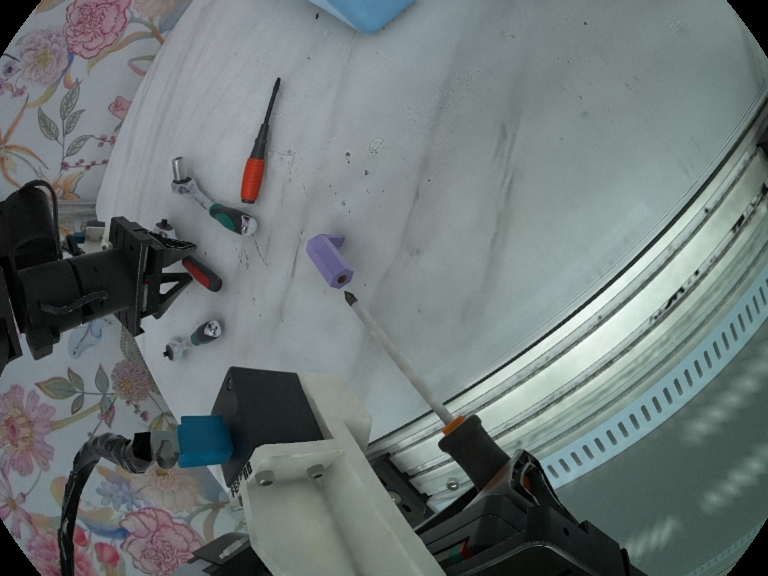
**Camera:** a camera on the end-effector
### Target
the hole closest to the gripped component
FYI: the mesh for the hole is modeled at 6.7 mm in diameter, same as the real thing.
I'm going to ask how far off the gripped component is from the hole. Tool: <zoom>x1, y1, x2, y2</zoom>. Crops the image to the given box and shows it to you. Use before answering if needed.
<zoom>300, 240, 400, 340</zoom>
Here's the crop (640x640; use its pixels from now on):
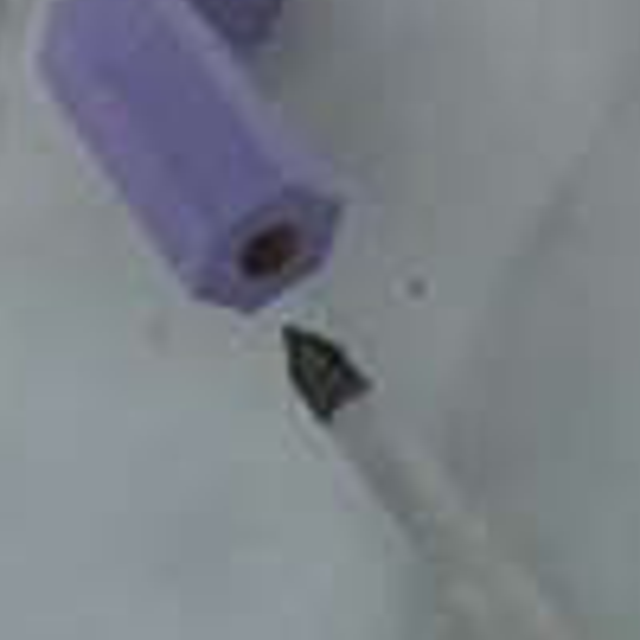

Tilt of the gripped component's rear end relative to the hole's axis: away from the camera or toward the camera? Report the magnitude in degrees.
1.1° away

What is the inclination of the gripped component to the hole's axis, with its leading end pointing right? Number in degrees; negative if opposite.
-1.6

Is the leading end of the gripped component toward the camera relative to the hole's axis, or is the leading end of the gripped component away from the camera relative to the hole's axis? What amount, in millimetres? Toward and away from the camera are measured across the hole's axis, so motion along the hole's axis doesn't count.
3.3 mm away

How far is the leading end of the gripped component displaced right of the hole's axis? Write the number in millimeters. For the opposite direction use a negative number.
-3.1

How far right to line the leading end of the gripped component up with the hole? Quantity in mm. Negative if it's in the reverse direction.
3.1
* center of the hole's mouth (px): [269, 251]
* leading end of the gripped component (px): [287, 328]
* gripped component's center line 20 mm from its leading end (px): [400, 474]
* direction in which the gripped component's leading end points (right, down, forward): [-0.59, -0.67, 0.45]

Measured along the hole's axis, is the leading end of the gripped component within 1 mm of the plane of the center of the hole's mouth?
no
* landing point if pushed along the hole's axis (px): [255, 284]
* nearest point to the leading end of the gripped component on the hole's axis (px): [302, 295]
